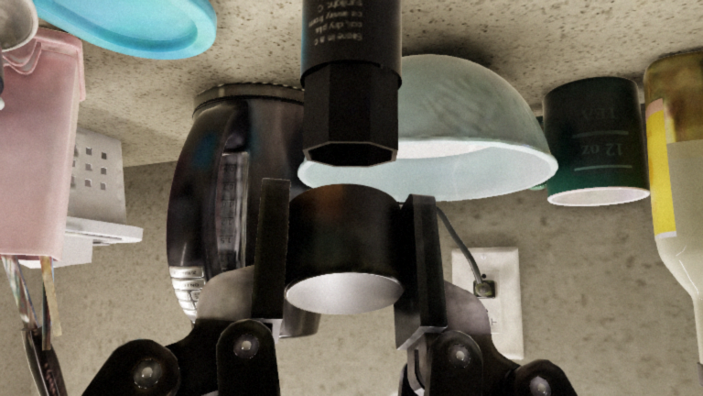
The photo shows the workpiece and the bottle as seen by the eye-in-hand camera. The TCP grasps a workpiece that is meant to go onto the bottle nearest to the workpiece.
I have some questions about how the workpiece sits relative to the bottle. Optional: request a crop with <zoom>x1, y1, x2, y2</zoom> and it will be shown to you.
<zoom>220, 90, 490, 360</zoom>
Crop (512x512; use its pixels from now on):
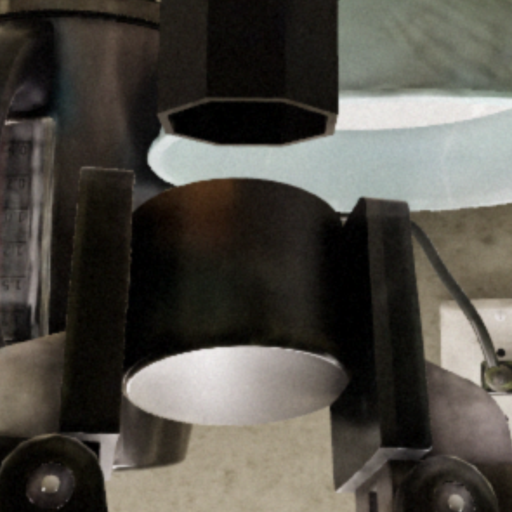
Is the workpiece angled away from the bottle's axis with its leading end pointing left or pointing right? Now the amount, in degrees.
Left, 2°
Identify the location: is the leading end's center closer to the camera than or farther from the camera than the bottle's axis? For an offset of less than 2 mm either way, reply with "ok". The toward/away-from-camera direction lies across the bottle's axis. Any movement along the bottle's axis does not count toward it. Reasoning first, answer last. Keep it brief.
Leading end at (233, 235), bottle at (248, 125)
Gap along the axis ≈ 16.0 mm
Pushed straight on, it lands at (235, 134)
Its miss has a component of 9.9 px farther from the camera
Scale that way ≈ 1.74 px/mm
Offset = 9.9 / 1.74 = 5.7 mm
Answer: Farther
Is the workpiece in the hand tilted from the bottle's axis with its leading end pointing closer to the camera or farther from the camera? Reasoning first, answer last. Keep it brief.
If it were straight, the workpiece would be seen about 81° from end-on
It's seen about 61° from end-on
Its tail end leans 81 - 61 = 20° closer to the camera, so its leading end points farther from the camera
Answer: Farther
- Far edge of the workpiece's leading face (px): (234, 284)
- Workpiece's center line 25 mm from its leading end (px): (235, 391)
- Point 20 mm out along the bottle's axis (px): (246, 256)
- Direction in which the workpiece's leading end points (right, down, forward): [-0.02, -0.85, 0.52]
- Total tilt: 21°
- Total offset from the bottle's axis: 6.0 mm
